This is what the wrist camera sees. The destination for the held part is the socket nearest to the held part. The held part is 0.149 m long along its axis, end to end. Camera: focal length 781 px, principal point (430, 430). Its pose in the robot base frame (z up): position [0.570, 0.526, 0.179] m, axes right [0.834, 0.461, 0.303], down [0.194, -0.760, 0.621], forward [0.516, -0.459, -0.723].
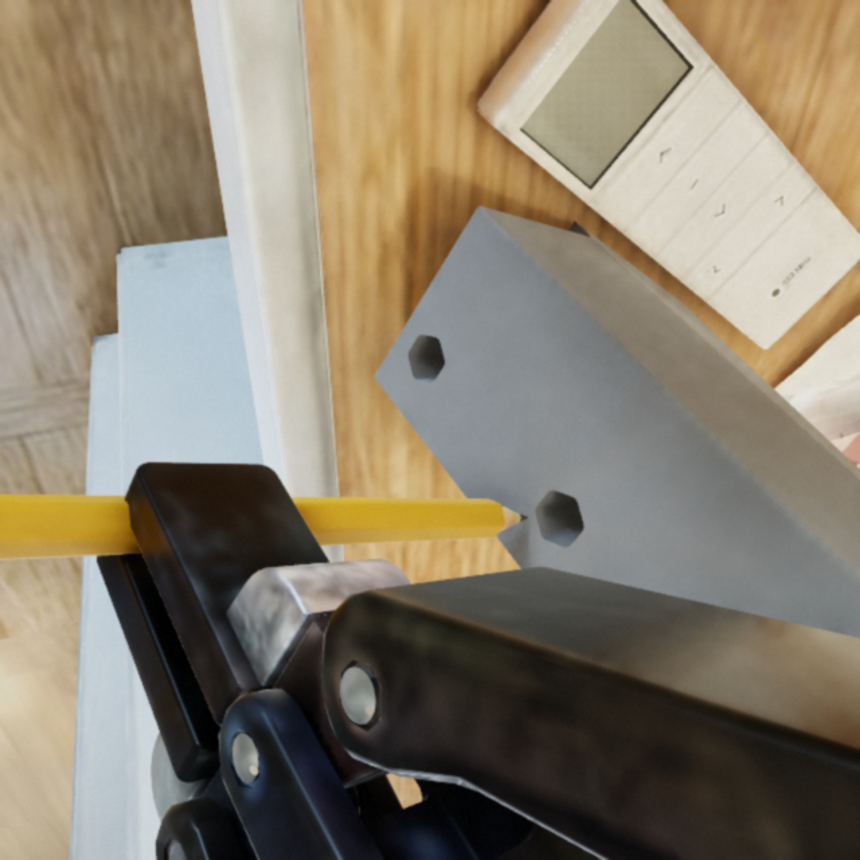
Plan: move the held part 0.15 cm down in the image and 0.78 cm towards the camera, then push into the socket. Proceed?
Not yet. Tilt the held part's rear end 6° down in the image, pivoting on its leading end. Then make that move, and push it straight in.
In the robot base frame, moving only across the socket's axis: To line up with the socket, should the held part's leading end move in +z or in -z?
+z
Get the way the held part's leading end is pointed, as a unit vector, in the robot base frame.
[0.97, -0.04, -0.25]
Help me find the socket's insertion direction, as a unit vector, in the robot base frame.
[0.94, 0.00, -0.34]
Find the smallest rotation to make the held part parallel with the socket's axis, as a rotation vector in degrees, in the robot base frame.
[1, 6, 2]
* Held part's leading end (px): (526, 517)
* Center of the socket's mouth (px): (558, 518)
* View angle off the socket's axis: 34°
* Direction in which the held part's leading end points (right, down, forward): [0.71, 0.07, 0.70]
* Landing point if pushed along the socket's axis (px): (527, 517)
